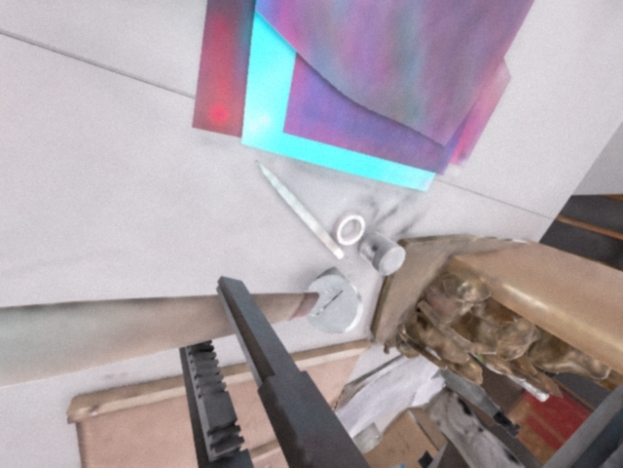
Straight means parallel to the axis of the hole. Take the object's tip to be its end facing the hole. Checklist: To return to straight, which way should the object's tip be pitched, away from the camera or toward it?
The tip should be pitched 2° away from the camera.
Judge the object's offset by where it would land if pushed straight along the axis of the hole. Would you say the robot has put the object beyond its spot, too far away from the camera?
No
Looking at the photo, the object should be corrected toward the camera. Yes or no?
No
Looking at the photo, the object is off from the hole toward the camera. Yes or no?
Yes
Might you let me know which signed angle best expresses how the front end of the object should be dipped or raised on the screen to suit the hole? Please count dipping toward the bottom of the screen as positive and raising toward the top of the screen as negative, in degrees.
+9°
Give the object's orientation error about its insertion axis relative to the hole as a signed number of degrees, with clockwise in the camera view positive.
-8°
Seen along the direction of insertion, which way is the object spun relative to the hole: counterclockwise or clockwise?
It's spun counterclockwise.
